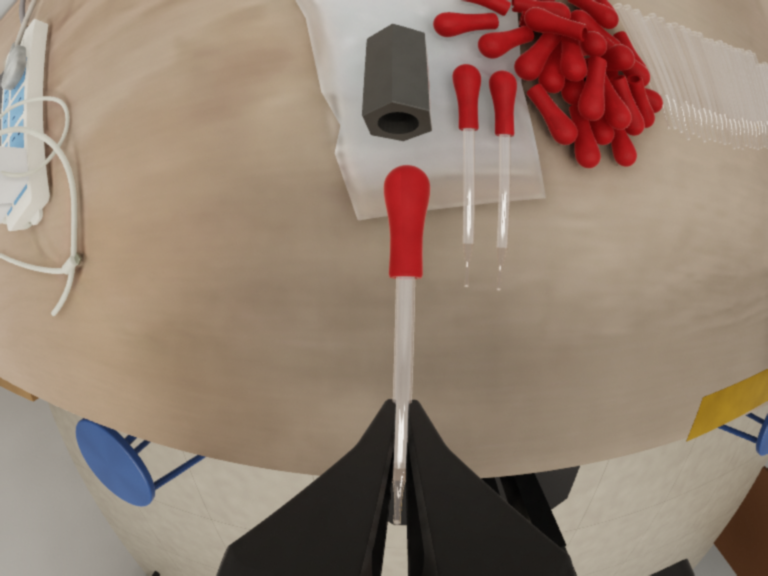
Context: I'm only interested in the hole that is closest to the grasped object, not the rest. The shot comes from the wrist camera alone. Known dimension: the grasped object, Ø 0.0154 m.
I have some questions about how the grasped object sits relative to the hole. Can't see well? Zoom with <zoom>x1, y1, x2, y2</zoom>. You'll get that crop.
<zoom>270, 70, 570, 370</zoom>
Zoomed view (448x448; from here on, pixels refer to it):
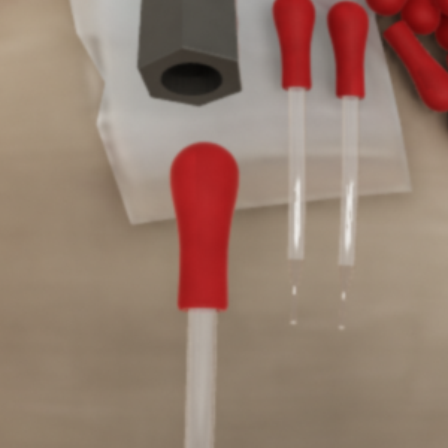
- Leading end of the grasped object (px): x=204, y=145
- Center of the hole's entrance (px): x=191, y=80
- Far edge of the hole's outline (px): x=191, y=95
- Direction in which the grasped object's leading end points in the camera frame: [0.03, -1.00, 0.09]
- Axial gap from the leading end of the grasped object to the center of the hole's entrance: 24.1 mm
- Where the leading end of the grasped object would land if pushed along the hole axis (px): x=204, y=59
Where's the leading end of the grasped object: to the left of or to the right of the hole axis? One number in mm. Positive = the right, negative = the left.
3.2
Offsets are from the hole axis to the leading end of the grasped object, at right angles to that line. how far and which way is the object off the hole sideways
3.2 mm right
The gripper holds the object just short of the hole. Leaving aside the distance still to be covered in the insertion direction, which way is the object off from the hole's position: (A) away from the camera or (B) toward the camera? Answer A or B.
B
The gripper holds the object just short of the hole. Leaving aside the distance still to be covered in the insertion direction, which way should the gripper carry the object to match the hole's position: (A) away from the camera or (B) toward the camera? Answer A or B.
A
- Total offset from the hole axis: 10.0 mm
